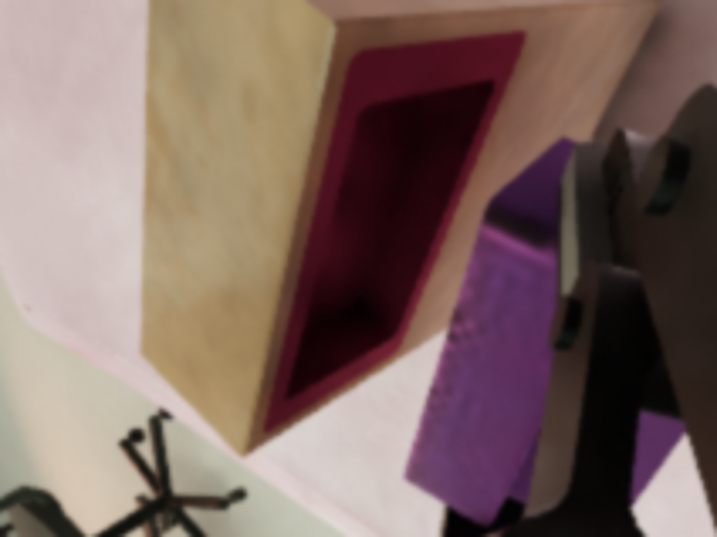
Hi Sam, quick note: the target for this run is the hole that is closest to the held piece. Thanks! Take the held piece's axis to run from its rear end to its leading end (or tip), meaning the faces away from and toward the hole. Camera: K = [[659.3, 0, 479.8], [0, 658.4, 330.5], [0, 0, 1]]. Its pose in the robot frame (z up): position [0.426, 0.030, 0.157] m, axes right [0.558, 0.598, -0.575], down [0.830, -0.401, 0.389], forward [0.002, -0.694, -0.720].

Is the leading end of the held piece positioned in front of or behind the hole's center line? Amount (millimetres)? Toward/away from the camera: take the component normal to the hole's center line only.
Behind, 3 mm

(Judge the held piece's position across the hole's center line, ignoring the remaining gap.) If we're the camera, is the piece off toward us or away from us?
away from us

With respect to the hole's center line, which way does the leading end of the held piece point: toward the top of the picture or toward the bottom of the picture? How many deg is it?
Down, 12°

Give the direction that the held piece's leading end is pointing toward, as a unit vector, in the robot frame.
[-0.87, -0.46, 0.19]

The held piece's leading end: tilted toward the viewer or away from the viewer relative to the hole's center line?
Toward

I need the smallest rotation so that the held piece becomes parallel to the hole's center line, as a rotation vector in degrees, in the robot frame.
[4, -10, -6]

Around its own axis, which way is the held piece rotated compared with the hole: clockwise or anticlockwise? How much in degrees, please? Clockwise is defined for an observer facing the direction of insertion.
Anticlockwise, 1°

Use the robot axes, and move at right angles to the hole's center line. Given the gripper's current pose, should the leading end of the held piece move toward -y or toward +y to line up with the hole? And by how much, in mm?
+y, 1 mm

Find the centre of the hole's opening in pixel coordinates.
(383, 252)

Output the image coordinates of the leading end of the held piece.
(477, 319)

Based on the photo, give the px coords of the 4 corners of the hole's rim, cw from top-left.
(360, 106), (498, 77), (396, 336), (284, 402)

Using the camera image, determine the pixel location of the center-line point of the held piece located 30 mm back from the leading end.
(630, 400)

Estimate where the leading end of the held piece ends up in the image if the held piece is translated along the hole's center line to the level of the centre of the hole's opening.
(394, 250)

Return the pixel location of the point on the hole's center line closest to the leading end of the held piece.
(467, 323)

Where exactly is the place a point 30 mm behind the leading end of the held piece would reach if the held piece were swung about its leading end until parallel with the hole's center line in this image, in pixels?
(609, 430)
